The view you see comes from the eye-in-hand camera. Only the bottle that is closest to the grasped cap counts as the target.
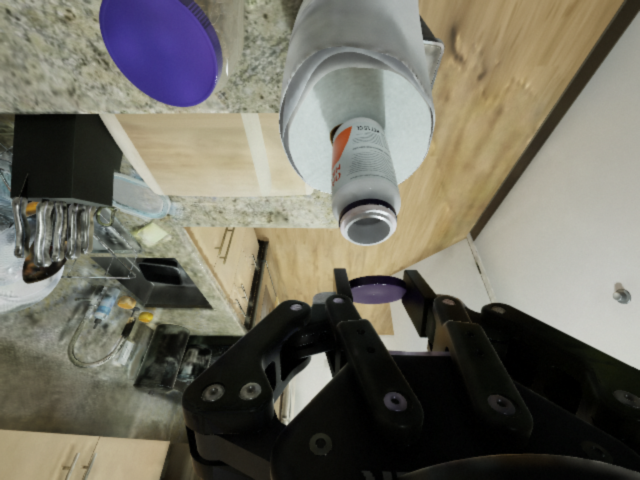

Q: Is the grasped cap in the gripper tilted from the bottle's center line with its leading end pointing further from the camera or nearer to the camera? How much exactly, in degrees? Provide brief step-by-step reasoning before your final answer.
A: Leading end at (374, 287)
10 mm back along its center line: (375, 303)
If it were straight, that would be at (375, 302)
The difference has a component of 1.0 px further from the camera
At about 0.73 px/mm, that's 1.0 / 0.73 = 1.4 mm
Its tail end leans asin(1.4 / 10) = 8° that way, so its leading end points nearer to the camera
So: nearer, 8°
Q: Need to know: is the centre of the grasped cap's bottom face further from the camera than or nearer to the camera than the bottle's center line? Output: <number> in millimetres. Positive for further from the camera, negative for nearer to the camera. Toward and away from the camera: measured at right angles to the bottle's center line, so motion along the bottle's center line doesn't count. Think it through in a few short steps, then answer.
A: Leading end at (374, 287), bottle at (368, 232)
Gap along the axis ≈ 36.7 mm
Pushed straight on, it lands at (369, 239)
Its miss has a component of 7.4 px further from the camera
Scale that way ≈ 0.91 px/mm
Offset = 7.4 / 0.91 = 8.1 mm
So: 8.1
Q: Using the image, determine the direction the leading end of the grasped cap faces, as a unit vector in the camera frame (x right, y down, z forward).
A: [0.02, -0.87, 0.50]
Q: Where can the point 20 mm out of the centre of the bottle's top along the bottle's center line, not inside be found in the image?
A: (371, 257)
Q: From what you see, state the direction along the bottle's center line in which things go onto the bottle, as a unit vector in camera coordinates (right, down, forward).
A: [0.02, -0.79, 0.61]
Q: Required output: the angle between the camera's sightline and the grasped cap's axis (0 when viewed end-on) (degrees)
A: 70°
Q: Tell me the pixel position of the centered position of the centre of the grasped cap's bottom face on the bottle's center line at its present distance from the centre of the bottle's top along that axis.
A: (373, 280)
